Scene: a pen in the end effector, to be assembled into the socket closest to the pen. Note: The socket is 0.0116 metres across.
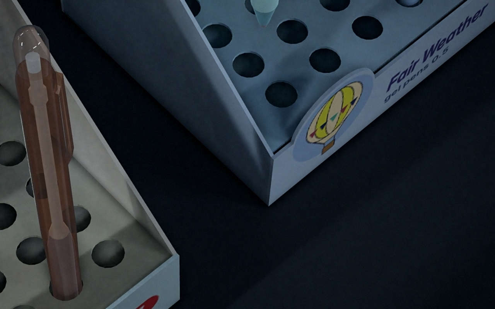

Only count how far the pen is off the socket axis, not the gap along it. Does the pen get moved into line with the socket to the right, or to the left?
left
